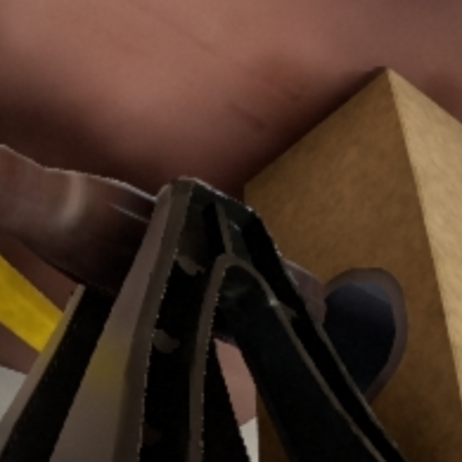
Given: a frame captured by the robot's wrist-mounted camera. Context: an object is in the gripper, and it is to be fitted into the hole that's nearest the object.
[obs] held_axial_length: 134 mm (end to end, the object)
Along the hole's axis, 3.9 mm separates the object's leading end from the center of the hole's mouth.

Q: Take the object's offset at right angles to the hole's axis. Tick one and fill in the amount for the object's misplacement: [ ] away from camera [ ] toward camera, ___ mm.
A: Away from camera, 6.3 mm

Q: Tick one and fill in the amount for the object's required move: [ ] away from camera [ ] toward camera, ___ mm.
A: Toward camera, 6.3 mm

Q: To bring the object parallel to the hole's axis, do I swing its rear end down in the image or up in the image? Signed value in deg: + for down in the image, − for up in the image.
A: -1

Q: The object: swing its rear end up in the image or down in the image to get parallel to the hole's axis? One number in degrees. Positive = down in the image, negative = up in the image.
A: -1

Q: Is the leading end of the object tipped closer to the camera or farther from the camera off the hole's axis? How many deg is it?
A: 1 degree farther

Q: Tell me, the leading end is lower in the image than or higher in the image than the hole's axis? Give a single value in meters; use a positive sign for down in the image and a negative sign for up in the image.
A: -0.0003

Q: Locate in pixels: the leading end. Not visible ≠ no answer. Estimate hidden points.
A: (301, 321)

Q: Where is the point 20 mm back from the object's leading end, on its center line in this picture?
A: (196, 275)

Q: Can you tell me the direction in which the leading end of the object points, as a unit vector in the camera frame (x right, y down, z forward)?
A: [0.80, 0.34, 0.50]

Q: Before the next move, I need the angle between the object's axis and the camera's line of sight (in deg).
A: 51

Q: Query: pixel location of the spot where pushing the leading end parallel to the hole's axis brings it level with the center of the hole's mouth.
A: (320, 329)
